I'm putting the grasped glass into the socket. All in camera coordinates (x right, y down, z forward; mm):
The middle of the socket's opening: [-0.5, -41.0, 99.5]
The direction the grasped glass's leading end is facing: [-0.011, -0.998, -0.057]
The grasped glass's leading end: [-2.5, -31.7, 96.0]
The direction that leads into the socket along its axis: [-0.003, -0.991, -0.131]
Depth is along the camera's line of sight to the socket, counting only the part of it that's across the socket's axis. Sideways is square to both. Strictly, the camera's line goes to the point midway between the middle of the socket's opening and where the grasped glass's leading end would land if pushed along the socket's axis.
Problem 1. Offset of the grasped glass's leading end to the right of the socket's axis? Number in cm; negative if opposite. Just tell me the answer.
-0.21

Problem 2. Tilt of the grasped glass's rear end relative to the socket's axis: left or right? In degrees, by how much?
0.4 degrees right

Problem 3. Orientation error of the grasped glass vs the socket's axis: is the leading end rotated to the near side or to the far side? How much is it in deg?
4.2 degrees to the far side

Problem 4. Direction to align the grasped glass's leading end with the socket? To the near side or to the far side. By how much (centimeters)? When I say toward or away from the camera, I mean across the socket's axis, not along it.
0.46 cm to the far side
